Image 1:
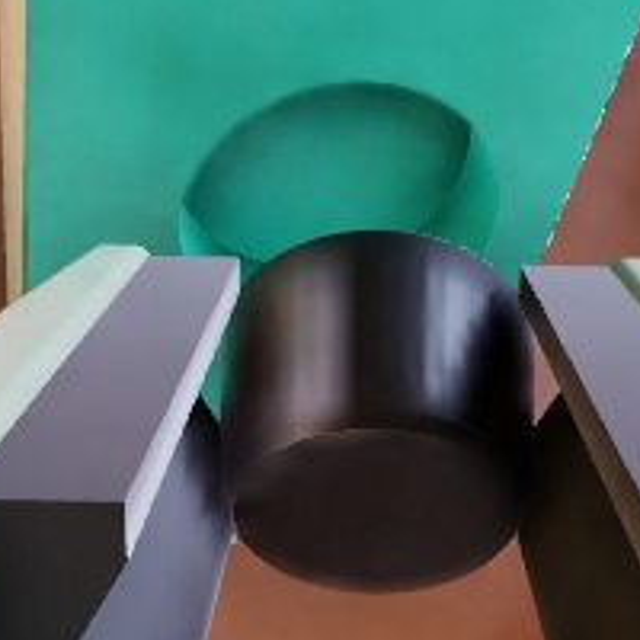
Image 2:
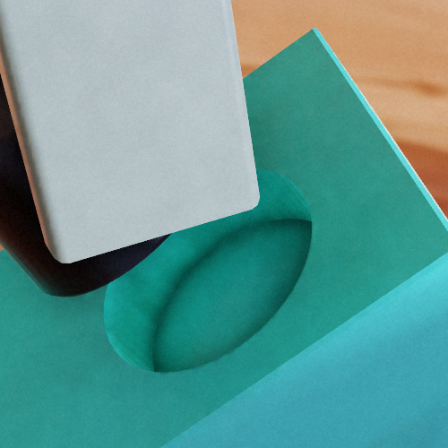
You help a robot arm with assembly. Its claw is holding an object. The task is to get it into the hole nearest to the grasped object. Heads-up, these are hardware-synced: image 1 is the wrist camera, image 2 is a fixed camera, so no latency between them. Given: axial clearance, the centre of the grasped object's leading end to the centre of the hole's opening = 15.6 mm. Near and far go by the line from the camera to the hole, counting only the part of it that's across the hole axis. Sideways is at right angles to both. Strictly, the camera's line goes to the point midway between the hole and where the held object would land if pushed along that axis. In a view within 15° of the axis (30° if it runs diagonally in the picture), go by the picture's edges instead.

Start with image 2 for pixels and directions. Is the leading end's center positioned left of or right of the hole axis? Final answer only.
Left
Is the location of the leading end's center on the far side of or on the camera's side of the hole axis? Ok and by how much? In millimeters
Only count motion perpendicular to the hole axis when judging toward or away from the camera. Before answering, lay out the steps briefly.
Image 2: leading end at (125, 207), hole at (204, 266)
Image 1: leading end at (378, 346), hole at (343, 222)
Let g be the gap along the axis, d the offset away from image 2's camera, and s the offset to the right in image 2
s ≈ -2.0 mm
In image 2 it looks 11.8 mm out along the axis: 0.77 g + 0.64 d = 11.8
In image 1 it looks 0.0 mm across the axis (right is positive): -0.98 d + 0.17 s = 0.0
Solving: g = 15.6 mm, d = -0.3 mm
Final answer: 0.3 mm to the camera's side
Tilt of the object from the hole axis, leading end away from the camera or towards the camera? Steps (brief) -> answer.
Leading end at (125, 207)
10 mm back along its center line: (71, 151)
If it were straight, that would be at (76, 157)
The difference has a component of 9.4 px away from the camera
At about 4.64 px/mm, that's 9.4 / 4.64 = 2.0 mm
Its tail end leans asin(2.0 / 10) = 12° that way, so its leading end points towards the camera
Final answer: Towards
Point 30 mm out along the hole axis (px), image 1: (407, 451)
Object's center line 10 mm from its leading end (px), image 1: (377, 429)
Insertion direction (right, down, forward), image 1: [-0.22, -0.74, 0.64]
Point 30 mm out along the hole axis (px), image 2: (65, 120)
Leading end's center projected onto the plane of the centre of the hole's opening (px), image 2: (194, 278)
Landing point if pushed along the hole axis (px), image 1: (347, 237)
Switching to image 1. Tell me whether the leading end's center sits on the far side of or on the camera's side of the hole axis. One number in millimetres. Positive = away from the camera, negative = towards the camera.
2.1
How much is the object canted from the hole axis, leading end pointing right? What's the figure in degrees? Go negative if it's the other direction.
11
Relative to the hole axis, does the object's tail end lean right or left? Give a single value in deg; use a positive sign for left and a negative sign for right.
11
